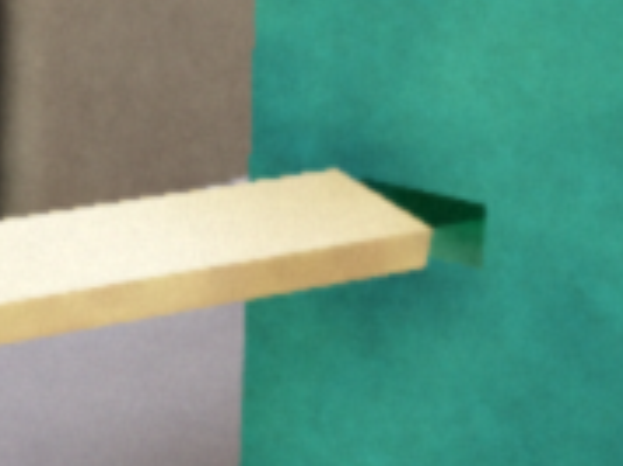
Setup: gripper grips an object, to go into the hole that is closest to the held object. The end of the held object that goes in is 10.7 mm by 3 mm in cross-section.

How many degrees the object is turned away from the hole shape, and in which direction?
13.7° clockwise
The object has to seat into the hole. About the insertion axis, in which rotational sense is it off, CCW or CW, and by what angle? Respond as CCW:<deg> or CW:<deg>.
CW:13.7
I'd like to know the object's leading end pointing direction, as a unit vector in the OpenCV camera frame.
[0.73, -0.11, 0.67]
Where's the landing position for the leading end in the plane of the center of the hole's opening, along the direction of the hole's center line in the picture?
(442, 207)
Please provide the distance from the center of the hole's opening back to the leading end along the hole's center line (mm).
6.1 mm
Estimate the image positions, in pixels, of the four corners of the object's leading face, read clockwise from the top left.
(336, 168), (440, 227), (431, 266), (328, 207)
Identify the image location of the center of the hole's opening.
(420, 222)
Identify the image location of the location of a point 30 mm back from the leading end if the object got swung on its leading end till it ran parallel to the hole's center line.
(69, 270)
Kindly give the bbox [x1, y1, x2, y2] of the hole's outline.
[357, 177, 486, 269]
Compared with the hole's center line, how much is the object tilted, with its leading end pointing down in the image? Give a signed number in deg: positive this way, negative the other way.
0.3
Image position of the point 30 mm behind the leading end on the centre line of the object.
(64, 269)
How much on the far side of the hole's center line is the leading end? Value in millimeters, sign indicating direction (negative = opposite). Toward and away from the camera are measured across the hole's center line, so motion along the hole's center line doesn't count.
-2.4
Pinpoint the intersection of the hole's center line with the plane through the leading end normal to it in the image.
(361, 233)
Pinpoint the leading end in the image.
(383, 217)
